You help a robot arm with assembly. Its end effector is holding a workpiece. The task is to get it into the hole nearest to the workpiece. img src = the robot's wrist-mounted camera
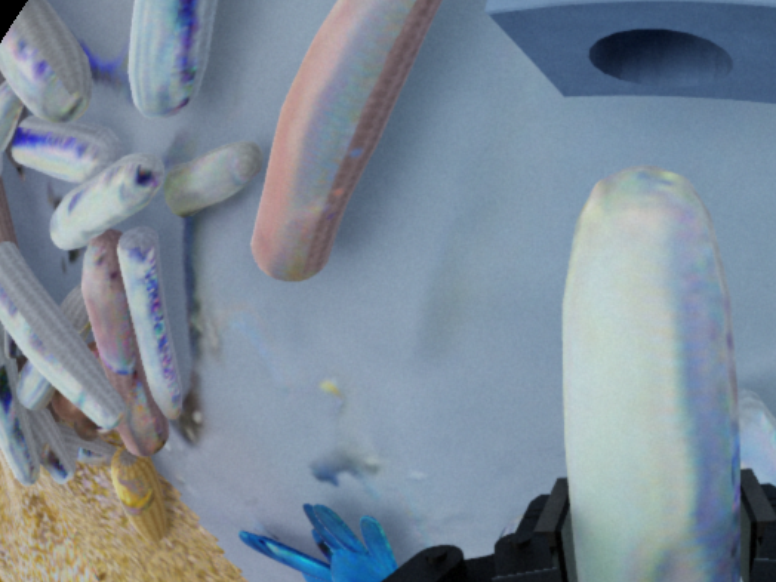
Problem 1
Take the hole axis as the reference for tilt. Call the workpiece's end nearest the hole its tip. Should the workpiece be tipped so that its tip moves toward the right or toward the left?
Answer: Its tip should move toward the right.
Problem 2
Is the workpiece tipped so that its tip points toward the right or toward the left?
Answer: Its tip points toward the left.
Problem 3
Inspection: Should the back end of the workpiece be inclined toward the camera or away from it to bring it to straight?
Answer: The back end should be inclined 6° away from the camera.
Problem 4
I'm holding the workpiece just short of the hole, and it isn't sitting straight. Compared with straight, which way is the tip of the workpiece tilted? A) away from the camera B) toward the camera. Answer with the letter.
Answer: A
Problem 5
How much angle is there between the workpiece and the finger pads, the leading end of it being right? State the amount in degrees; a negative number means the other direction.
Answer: 0
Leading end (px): (641, 172)
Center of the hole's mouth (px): (660, 61)
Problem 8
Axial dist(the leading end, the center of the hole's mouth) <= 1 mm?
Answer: No
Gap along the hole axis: 33.6 mm
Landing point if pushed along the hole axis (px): (652, 59)
